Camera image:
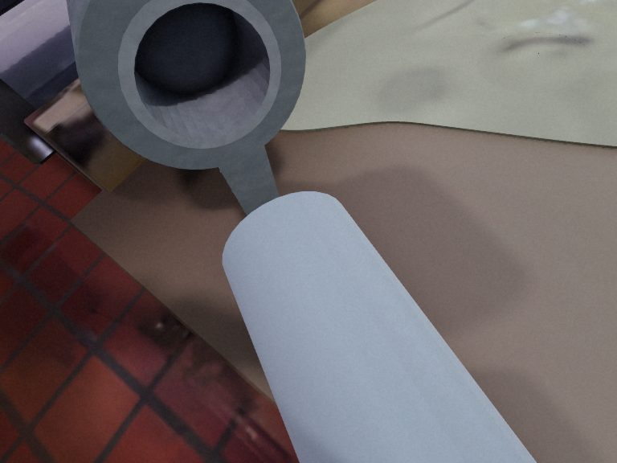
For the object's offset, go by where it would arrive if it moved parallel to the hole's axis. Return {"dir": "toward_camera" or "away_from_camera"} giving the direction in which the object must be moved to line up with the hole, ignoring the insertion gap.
{"dir": "toward_camera"}
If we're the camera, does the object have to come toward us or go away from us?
toward us
